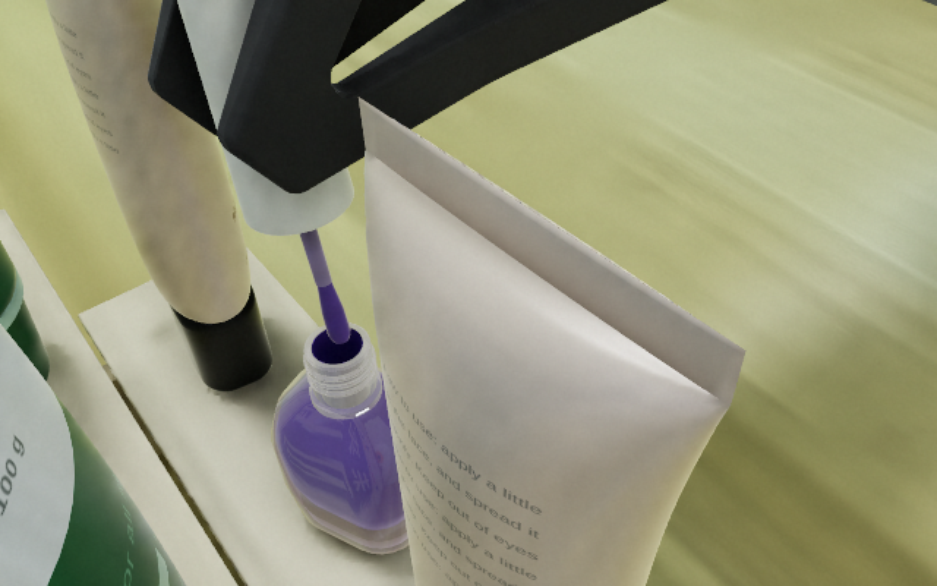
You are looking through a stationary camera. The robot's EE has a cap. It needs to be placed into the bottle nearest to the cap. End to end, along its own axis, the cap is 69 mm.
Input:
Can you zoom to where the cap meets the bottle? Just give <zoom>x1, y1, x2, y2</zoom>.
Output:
<zoom>200, 190, 440, 430</zoom>
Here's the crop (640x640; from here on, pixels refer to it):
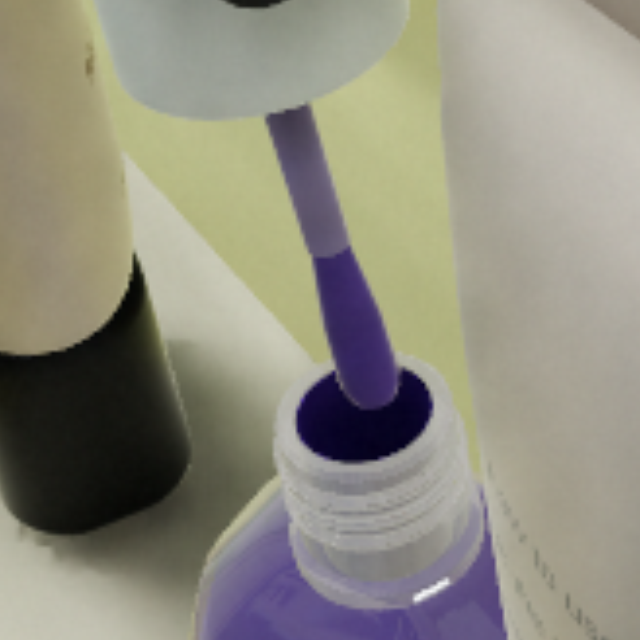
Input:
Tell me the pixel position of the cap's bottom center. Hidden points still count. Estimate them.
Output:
(375, 395)
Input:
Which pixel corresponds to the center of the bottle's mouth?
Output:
(363, 410)
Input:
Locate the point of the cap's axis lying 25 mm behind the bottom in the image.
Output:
(276, 76)
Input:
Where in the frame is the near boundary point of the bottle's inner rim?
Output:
(373, 459)
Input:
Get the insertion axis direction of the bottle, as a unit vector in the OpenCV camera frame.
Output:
[0.03, 0.72, 0.70]
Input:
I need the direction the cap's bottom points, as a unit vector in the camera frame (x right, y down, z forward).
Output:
[0.14, 0.78, 0.61]
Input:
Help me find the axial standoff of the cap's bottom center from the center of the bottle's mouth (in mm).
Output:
4.0 mm
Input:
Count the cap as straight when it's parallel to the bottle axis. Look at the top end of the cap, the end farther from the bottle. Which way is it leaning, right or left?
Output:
Left
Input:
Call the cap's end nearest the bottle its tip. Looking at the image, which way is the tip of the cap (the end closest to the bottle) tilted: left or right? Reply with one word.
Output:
right
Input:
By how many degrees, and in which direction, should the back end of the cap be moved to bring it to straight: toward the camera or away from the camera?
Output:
7.7°, toward the camera
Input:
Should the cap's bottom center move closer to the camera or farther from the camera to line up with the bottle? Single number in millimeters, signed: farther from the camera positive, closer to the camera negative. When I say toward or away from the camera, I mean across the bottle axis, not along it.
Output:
2.7
